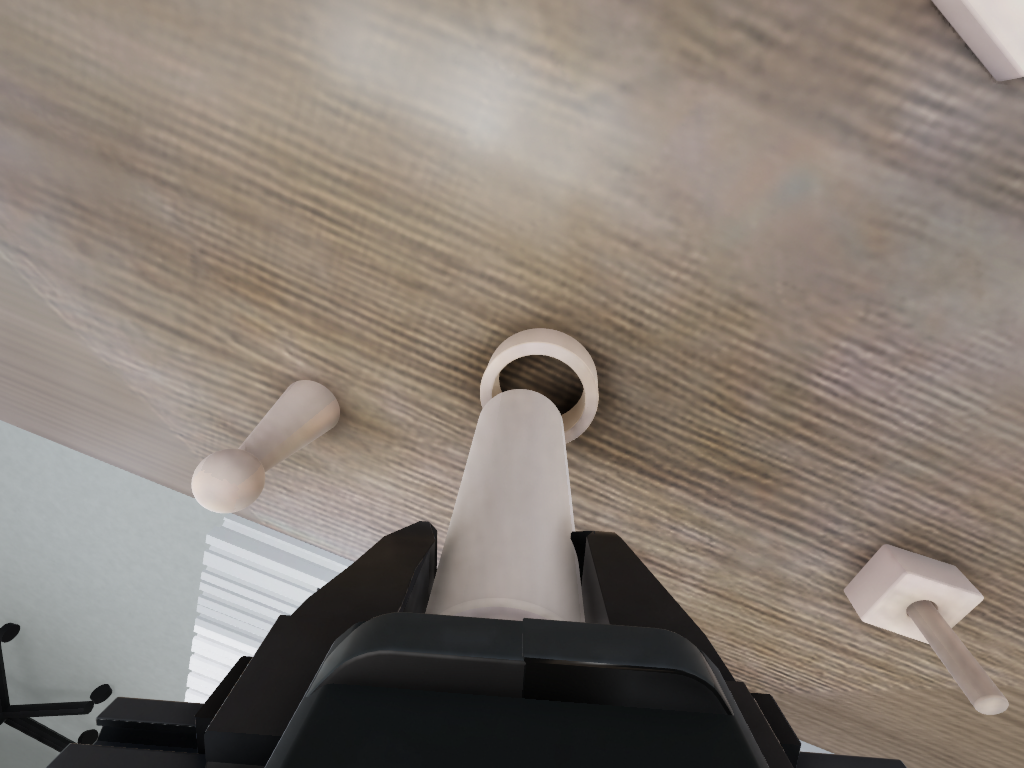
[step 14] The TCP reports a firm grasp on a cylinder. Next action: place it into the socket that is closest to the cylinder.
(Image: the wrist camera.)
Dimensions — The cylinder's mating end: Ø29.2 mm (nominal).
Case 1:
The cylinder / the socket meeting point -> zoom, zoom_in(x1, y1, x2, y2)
zoom_in(200, 248, 720, 768)
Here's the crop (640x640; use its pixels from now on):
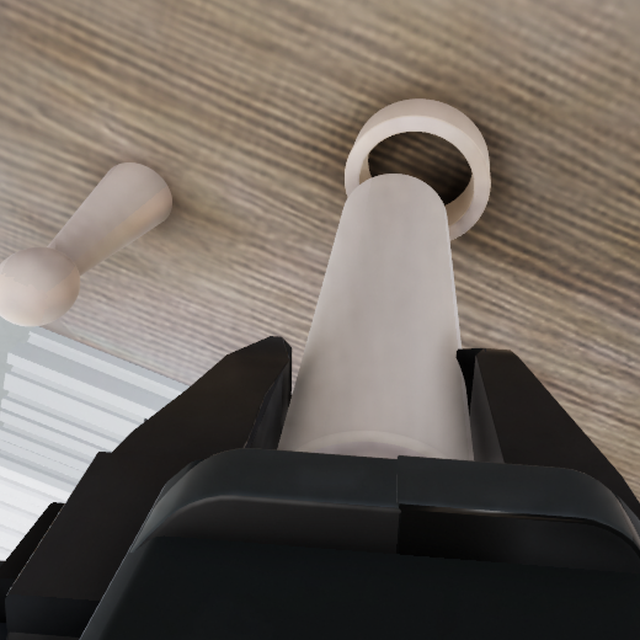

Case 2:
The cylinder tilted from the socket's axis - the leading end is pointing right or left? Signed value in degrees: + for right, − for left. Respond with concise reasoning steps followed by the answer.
Leading end at (394, 221)
50 mm back along its center line: (385, 336)
If it were straight, that would be at (364, 347)
The difference has a component of 17.5 px right
At about 5.05 px/mm, that's 17.5 / 5.05 = 3.5 mm
Its rear end leans asin(3.5 / 50) = 4° that way, so its leading end points left
=> -4

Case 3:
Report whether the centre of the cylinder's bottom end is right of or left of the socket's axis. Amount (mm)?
Left, 3.8 mm

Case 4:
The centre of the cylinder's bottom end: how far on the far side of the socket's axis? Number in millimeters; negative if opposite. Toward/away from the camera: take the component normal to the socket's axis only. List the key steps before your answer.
Leading end at (394, 221), socket at (416, 185)
Gap along the axis ≈ 5.3 mm
Pushed straight in, it lands at (396, 212)
Its miss has a component of 30.7 px away from the camera
Scale that way ≈ 3.13 px/mm
Offset = 30.7 / 3.13 = 9.8 mm
=> 9.8

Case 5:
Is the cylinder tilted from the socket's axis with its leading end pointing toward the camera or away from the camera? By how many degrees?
Away, 4°

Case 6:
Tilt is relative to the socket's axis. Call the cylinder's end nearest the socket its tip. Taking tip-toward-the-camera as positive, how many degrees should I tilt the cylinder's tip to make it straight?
4 degrees
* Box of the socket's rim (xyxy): [359, 132, 473, 233]
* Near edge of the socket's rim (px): (427, 132)
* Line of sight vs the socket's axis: 27°
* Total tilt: 6°
